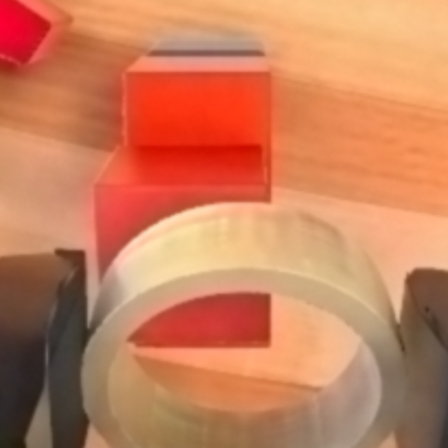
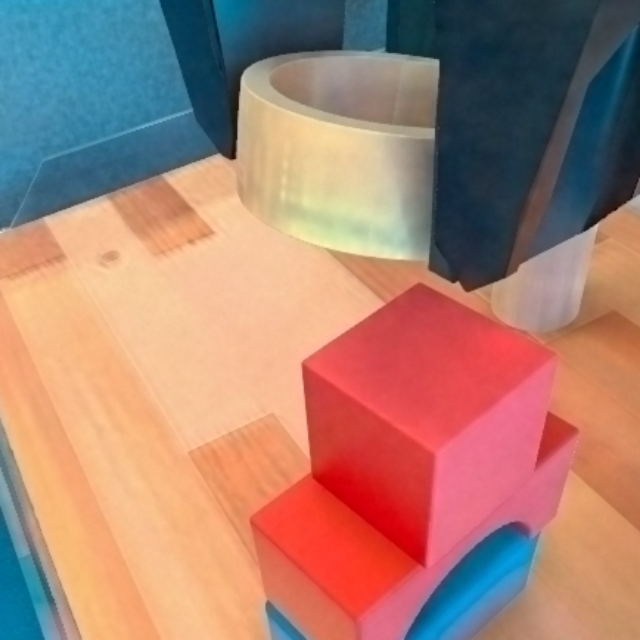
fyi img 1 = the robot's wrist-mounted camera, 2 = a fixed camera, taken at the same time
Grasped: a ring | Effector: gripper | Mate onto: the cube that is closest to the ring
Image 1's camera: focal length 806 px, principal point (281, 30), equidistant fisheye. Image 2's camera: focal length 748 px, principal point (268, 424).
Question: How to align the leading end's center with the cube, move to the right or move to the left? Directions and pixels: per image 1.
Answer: Left
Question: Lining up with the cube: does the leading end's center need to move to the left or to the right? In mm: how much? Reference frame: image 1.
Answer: Left, 10 mm
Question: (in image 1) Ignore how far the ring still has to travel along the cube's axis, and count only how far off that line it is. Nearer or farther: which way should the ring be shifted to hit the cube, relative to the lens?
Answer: Farther
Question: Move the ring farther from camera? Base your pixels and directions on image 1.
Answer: Yes
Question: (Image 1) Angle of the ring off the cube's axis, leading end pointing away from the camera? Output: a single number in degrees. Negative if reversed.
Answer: -14
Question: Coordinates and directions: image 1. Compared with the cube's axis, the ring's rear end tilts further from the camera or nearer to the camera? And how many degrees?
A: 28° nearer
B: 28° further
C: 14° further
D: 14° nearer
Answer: C
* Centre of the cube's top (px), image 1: (182, 268)
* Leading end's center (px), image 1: (243, 327)
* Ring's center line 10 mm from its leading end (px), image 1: (244, 374)
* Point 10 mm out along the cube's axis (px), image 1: (178, 290)
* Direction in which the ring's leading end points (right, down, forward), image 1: [-0.05, -0.30, 0.95]
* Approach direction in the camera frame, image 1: [-0.06, -0.06, 1.00]
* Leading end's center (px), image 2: (378, 197)
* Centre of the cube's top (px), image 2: (427, 355)
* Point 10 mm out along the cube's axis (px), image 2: (429, 306)
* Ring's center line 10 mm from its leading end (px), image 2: (390, 125)
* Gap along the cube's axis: 25 mm
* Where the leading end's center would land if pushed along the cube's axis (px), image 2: (380, 330)
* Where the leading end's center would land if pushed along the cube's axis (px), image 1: (241, 266)
